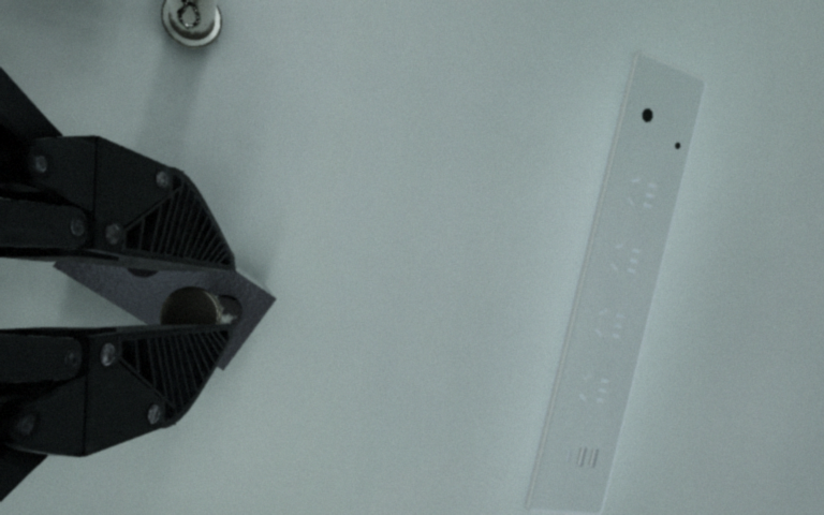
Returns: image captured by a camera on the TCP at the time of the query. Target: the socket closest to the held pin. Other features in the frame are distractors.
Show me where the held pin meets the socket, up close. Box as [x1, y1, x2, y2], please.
[180, 260, 290, 370]
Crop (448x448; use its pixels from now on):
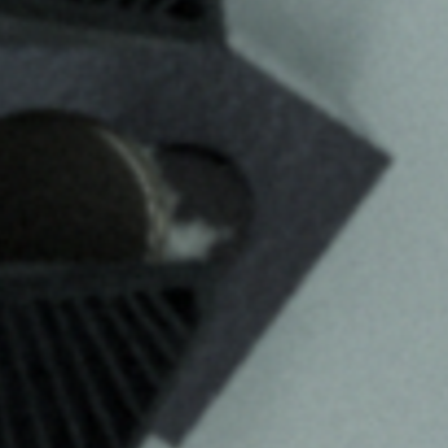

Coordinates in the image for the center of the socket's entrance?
(181, 212)

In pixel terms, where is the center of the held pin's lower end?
(183, 220)

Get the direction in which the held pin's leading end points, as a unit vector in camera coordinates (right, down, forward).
[-0.14, 0.09, 0.99]

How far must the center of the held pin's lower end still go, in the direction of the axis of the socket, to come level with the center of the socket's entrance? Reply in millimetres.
Can't tell exactly when looking along the axis: roughly 0 to 22 mm. A side view would help.

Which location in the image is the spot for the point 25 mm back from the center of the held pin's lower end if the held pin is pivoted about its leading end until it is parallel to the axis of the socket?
(198, 271)

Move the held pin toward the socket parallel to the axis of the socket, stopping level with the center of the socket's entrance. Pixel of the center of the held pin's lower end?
(181, 212)

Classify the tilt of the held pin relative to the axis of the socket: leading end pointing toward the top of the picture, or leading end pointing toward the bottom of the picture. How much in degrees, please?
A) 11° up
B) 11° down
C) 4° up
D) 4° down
B

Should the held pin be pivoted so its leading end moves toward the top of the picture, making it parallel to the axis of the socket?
Yes

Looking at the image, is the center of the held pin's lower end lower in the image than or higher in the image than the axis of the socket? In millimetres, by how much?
0.0 mm

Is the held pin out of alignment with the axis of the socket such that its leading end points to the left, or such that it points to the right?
Right

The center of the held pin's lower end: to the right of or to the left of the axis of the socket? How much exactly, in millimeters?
0.0 mm
